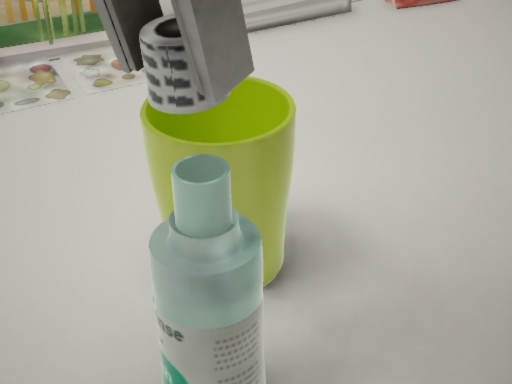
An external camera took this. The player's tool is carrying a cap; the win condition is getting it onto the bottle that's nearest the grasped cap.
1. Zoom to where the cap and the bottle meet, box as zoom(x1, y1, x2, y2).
zoom(50, 0, 320, 270)
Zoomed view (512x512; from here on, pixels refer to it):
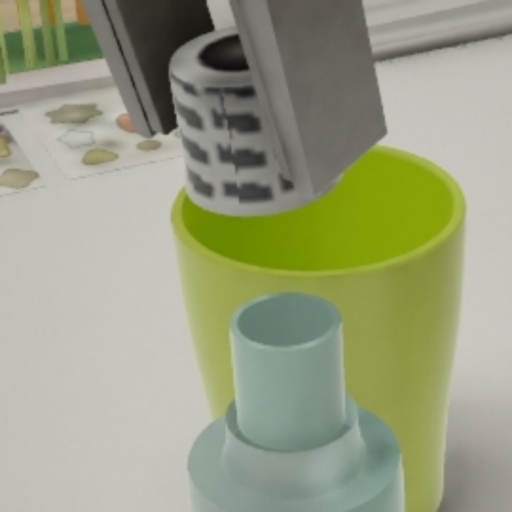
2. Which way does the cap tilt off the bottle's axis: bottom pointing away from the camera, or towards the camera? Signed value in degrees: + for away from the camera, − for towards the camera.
2
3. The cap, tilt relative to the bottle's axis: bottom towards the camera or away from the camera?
Away
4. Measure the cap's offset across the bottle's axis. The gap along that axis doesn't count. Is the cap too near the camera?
No
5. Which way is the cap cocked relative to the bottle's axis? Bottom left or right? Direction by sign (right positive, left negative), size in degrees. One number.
5
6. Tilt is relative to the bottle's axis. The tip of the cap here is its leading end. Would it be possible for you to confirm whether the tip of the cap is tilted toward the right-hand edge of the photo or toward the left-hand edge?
It is tilted toward the right-hand edge.
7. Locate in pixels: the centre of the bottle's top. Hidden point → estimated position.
x=285, y=320
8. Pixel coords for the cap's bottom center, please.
x=264, y=176
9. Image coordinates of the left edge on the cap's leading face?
x=185, y=186
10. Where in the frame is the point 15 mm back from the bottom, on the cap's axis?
x=251, y=97
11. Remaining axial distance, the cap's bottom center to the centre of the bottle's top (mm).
25.7 mm
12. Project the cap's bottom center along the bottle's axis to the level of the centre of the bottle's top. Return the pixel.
x=273, y=304
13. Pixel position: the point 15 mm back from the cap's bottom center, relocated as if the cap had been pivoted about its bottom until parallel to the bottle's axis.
x=259, y=95
